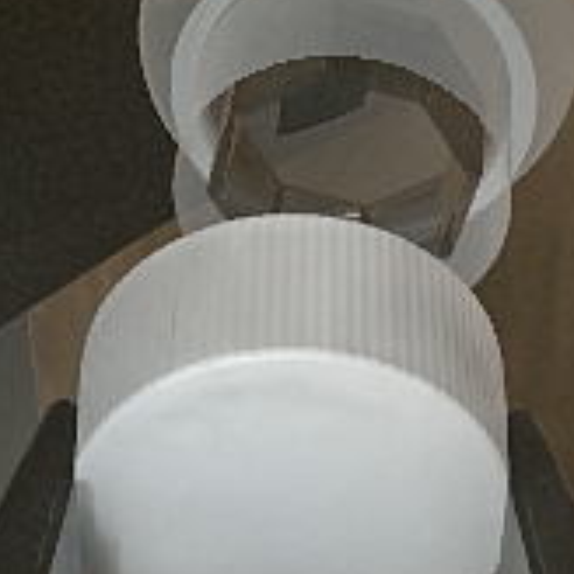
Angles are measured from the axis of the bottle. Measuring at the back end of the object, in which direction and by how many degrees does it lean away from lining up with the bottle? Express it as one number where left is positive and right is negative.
-4°
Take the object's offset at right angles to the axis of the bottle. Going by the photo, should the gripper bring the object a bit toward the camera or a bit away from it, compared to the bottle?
A bit toward the camera, 5.5 mm.
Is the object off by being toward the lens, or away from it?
Away from the lens, 5.5 mm.
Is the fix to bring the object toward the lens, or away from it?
Toward the lens, 5.5 mm.
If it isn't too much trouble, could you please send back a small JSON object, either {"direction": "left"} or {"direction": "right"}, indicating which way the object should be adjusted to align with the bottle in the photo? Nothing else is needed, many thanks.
{"direction": "right"}
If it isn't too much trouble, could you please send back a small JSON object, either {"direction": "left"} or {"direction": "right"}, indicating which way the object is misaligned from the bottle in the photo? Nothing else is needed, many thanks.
{"direction": "left"}
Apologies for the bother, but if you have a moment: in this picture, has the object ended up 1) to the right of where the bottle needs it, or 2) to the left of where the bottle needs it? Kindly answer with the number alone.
2
